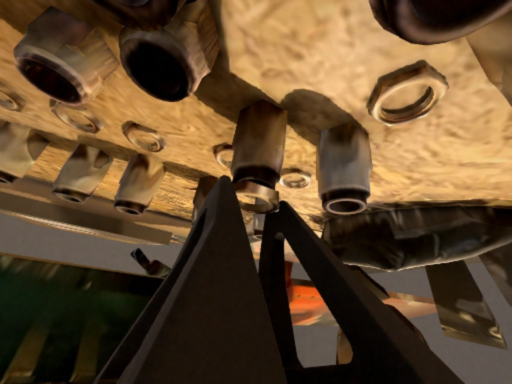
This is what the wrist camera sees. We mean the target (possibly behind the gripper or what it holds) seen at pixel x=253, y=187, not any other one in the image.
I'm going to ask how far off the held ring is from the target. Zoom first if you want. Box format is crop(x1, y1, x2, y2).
crop(210, 130, 310, 230)
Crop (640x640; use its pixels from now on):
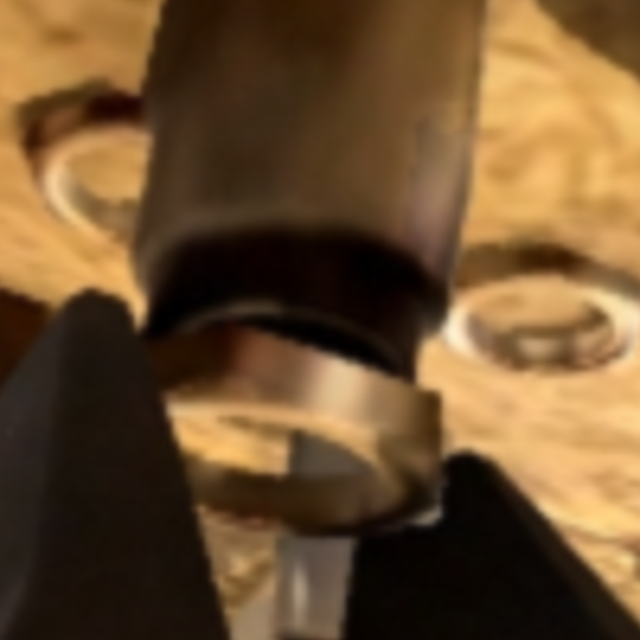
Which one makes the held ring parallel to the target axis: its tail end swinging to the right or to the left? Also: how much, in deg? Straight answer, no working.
right, 1°
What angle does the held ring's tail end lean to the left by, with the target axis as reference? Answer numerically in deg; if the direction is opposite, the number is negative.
1
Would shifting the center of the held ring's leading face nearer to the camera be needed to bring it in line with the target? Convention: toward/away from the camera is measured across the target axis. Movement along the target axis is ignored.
no
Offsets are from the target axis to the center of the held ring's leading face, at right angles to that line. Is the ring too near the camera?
Yes
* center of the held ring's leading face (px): [264, 422]
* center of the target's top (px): [277, 365]
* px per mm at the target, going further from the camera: 6.0
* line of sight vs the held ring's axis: 67°
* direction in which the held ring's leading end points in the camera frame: [0.15, -0.89, 0.42]
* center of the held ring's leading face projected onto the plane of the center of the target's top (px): [277, 341]
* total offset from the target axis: 4 mm
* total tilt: 1°
